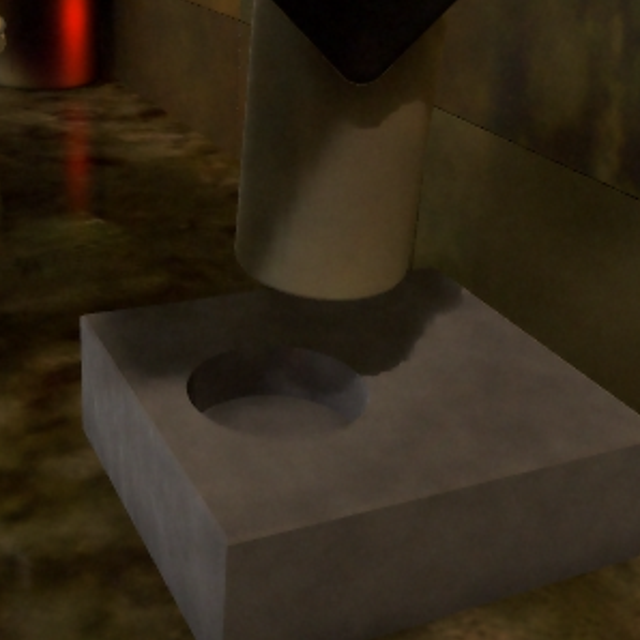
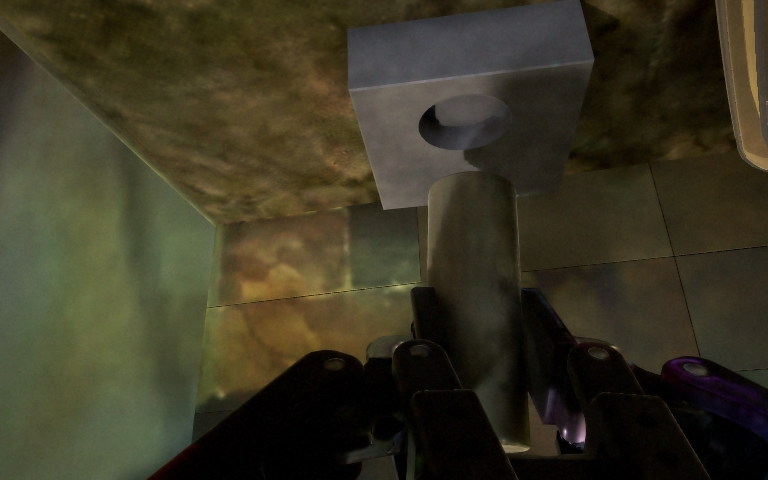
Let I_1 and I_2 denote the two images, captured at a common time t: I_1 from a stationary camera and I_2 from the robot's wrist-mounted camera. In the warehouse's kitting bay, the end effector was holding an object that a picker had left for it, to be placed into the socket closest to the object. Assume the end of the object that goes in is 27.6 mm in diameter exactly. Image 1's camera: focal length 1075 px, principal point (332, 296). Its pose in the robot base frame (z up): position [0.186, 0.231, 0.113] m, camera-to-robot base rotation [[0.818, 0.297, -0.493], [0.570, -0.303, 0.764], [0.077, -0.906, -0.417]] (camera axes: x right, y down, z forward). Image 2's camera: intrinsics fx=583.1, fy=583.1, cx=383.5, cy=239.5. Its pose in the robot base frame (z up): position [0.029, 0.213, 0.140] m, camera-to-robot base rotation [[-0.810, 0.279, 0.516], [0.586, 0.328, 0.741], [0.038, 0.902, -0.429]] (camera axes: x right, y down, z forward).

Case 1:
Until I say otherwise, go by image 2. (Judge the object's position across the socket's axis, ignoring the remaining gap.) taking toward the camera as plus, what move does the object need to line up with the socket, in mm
+5.9 mm

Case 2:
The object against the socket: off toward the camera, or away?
away

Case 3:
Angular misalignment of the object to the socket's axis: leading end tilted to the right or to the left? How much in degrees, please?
5° right
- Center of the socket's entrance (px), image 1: (278, 388)
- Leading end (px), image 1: (320, 259)
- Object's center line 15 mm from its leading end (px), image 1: (330, 172)
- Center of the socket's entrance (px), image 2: (464, 124)
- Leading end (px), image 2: (471, 192)
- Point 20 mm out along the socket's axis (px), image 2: (471, 176)
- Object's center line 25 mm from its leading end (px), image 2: (473, 264)
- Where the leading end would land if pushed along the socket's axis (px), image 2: (465, 134)
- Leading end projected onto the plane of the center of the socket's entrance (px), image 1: (310, 382)
